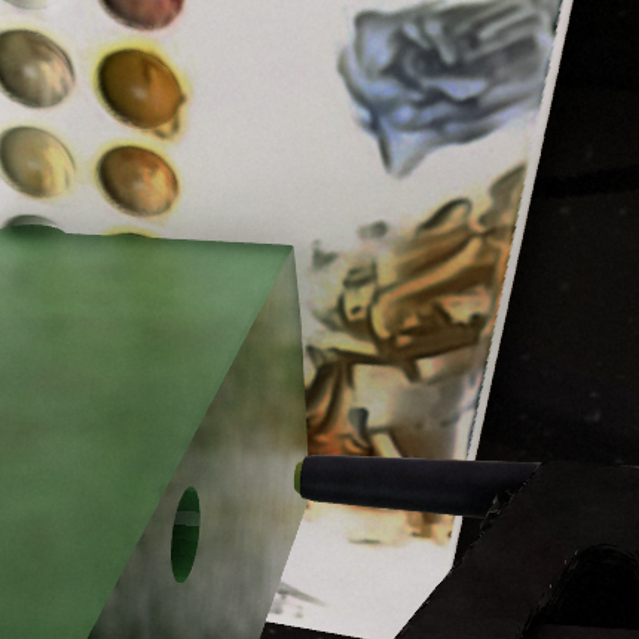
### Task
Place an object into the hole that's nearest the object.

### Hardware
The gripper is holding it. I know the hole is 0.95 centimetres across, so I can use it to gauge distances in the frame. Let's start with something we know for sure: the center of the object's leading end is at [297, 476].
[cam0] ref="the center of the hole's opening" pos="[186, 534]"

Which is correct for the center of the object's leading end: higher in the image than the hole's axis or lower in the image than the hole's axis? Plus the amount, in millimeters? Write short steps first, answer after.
Leading end at [297, 476], hole at [186, 534]
Gap along the axis ≈ 9.1 mm
Pushed straight in, it lands at [212, 471]
Its miss has a component of 64.8 px toward the top of the picture
Scale that way ≈ 9.9 px/mm
Offset = 64.8 / 9.9 = 6.5 mm
Final answer: 6.5 mm higher
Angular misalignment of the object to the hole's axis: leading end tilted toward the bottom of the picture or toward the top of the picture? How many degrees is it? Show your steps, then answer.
Leading end at [297, 476]
10 mm back along its center line: [390, 483]
If it were straight, that would be at [390, 482]
The difference has a component of 0.5 px toward the bottom of the picture
At about 9.63 px/mm, that's 0.5 / 9.63 = 0.1 mm
Its tail end leans asin(0.1 / 10) = 1° that way, so its leading end points toward the top of the picture
Final answer: 1° up
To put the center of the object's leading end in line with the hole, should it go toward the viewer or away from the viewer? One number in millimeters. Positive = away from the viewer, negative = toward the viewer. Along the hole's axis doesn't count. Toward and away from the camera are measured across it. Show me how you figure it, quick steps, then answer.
Leading end at [297, 476], hole at [186, 534]
Gap along the axis ≈ 9.1 mm
Pushed straight in, it lands at [212, 471]
Its miss has a component of 19.9 px away from the viewer
Scale that way ≈ 2.66 px/mm
Offset = 19.9 / 2.66 = 7.5 mm
Final answer: -7.5
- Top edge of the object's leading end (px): [299, 454]
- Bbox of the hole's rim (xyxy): [171, 486, 199, 583]
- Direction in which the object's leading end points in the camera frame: [-1.00, -0.05, 0.07]
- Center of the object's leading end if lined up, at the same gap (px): [275, 540]
